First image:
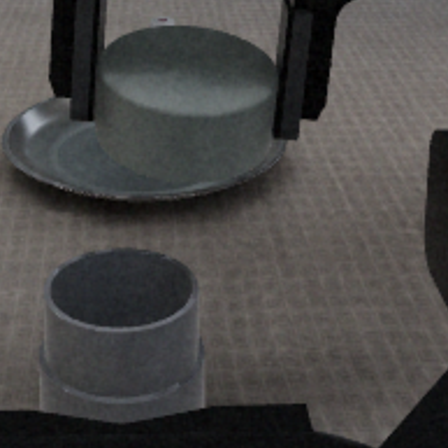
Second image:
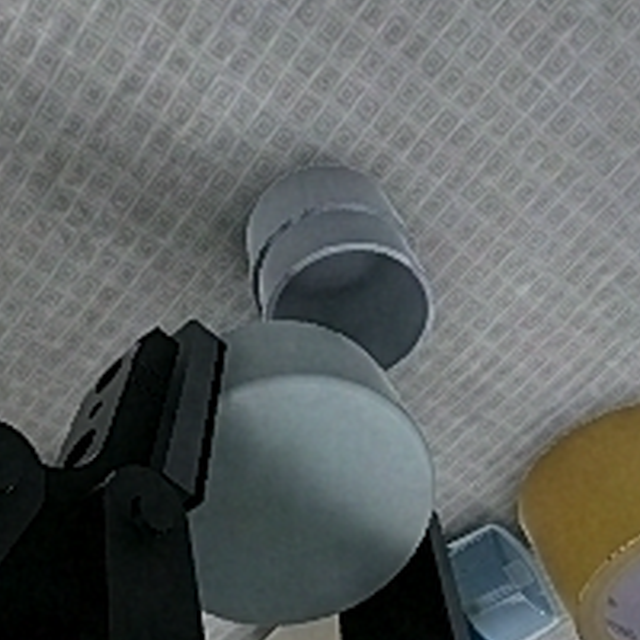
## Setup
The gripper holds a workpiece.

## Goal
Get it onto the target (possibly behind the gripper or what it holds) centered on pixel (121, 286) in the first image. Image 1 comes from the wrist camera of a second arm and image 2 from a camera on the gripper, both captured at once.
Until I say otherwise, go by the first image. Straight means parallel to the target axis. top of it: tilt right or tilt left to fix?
left
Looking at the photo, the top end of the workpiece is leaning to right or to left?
right
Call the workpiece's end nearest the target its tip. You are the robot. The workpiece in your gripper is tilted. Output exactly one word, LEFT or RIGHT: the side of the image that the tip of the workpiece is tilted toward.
LEFT
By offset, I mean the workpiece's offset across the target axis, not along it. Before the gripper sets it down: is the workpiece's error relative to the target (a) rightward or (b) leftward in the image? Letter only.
a
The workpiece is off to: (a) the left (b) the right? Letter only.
b
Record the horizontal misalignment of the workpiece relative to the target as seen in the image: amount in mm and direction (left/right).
18.2 mm right
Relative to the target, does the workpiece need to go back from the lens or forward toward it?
Forward toward the lens, 15.4 mm.
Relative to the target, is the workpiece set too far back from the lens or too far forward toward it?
Too far back from the lens, 15.4 mm.
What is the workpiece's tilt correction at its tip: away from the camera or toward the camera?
The tip needs 10° toward the camera.
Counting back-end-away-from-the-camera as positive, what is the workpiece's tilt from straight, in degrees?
-10 degrees
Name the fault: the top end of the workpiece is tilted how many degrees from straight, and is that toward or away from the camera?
10 degrees toward the camera
